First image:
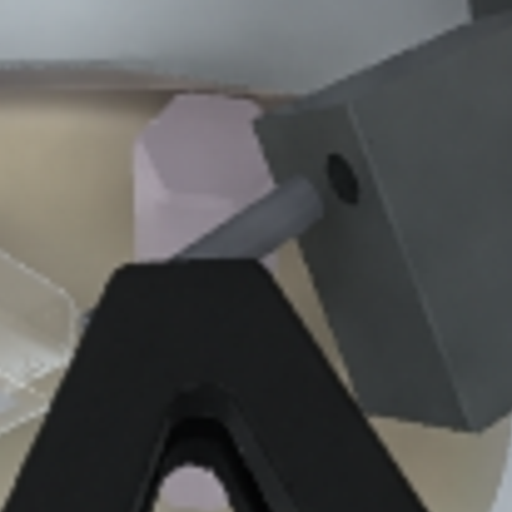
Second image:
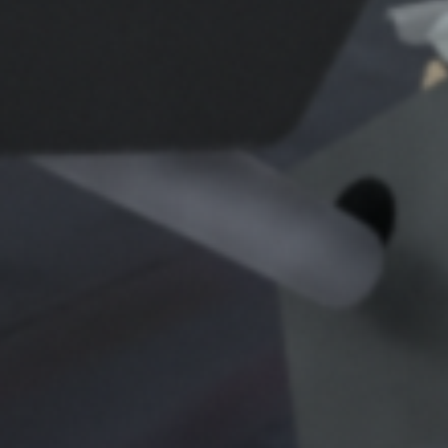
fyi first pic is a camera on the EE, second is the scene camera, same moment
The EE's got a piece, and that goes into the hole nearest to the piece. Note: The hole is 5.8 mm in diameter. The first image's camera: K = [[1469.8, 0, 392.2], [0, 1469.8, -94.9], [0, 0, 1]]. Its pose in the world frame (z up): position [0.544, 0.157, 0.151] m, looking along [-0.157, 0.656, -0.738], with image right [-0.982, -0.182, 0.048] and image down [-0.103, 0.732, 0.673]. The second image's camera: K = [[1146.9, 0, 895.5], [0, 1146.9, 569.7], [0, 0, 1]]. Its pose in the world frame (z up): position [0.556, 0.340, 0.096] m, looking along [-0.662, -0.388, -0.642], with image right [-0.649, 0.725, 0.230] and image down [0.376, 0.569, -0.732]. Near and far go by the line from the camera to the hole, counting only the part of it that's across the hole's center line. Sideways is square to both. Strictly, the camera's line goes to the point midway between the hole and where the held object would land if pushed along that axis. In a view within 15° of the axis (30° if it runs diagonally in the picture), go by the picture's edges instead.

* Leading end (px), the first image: (309, 196)
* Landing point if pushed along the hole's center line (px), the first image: (325, 188)
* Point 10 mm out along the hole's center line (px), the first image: (261, 219)
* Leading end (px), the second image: (349, 267)

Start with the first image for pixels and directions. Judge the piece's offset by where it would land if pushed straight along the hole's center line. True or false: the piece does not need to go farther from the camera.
True

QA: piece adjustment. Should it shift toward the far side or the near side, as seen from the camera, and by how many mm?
Near side, 4.3 mm
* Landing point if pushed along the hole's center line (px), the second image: (379, 279)
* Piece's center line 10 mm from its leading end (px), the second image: (199, 185)
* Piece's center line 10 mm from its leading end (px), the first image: (233, 247)
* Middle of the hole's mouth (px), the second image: (360, 222)
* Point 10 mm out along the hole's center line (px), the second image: (206, 151)
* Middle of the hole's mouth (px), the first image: (342, 179)
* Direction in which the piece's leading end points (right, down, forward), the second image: [0.31, 0.17, 0.94]
